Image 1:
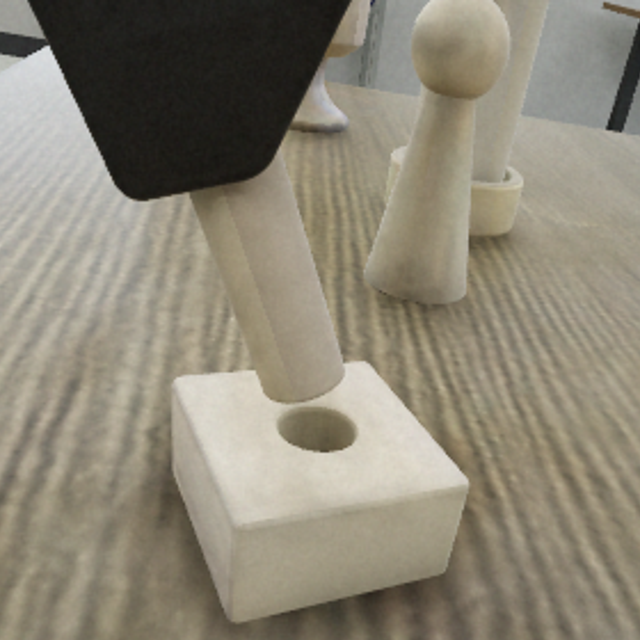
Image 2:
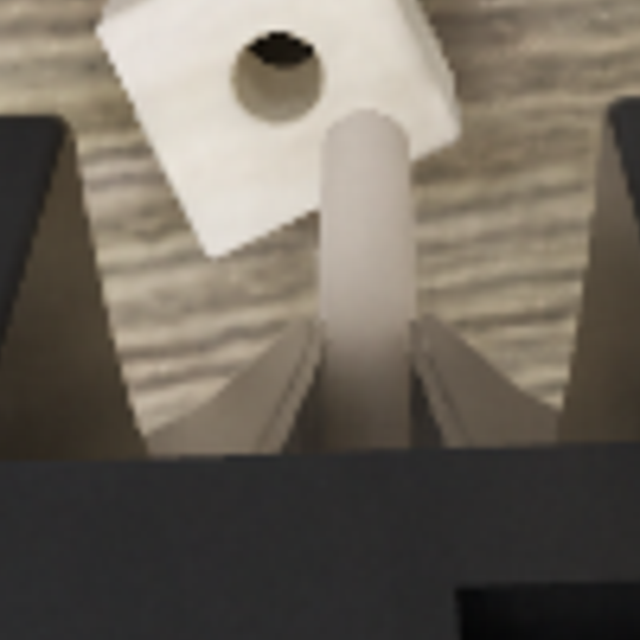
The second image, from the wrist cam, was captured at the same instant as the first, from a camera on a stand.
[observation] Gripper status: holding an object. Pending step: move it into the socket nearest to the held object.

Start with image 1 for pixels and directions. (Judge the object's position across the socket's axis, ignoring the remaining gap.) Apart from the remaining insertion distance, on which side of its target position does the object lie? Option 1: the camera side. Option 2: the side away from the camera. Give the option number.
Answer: 1

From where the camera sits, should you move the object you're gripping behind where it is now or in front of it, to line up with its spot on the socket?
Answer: Behind

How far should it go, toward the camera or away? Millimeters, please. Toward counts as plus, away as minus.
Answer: -9.2 mm

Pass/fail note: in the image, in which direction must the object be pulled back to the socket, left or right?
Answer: Right

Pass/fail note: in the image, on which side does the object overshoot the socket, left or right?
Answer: Left

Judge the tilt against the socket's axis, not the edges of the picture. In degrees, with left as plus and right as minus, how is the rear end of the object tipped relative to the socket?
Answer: +21.5°
